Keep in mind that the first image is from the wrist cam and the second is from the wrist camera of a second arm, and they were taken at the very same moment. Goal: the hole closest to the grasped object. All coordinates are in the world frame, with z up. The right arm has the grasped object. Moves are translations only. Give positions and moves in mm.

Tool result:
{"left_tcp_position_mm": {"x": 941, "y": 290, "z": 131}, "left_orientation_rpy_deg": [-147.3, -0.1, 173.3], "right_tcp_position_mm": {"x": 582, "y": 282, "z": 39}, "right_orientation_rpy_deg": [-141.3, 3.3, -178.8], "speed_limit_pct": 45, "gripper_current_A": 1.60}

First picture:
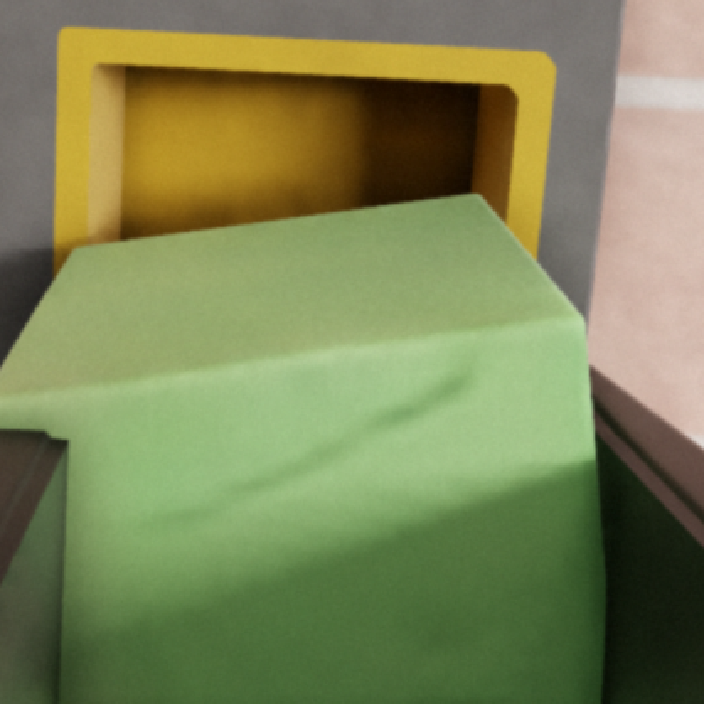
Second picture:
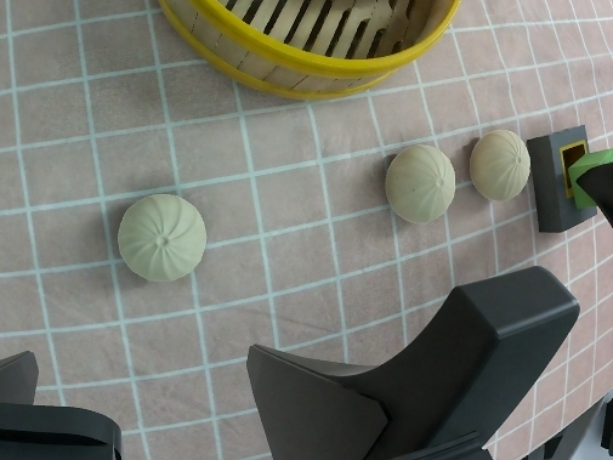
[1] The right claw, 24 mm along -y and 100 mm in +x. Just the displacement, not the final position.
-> {"x": 100, "y": -24, "z": 0}
